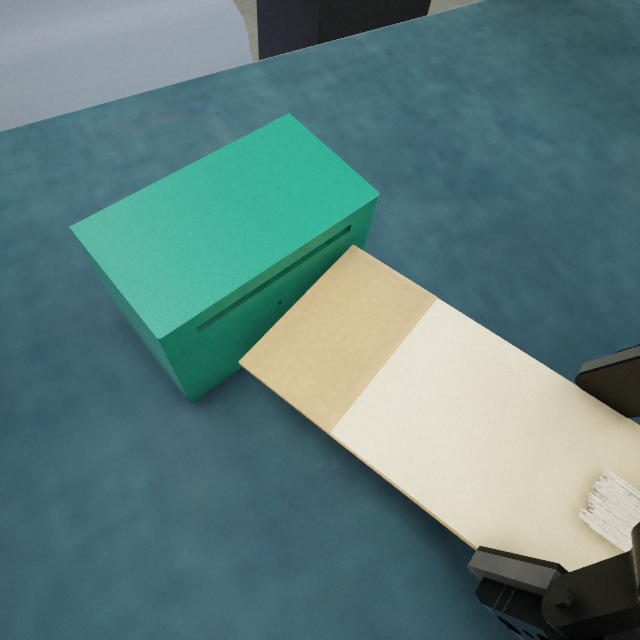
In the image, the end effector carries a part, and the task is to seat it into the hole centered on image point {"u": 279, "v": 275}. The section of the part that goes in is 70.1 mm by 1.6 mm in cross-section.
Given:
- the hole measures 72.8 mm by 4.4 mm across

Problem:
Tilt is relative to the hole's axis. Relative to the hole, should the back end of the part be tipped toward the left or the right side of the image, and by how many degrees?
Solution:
Toward the left side, 10 degrees

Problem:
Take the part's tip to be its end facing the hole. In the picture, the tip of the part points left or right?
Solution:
left

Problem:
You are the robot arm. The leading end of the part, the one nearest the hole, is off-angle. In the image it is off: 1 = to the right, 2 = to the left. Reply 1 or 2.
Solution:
2

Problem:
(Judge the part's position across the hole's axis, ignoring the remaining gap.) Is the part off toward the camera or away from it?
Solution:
away

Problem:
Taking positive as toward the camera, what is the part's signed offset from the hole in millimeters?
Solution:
-11.7 mm

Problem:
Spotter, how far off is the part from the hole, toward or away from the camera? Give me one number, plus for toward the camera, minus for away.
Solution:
-11.7 mm
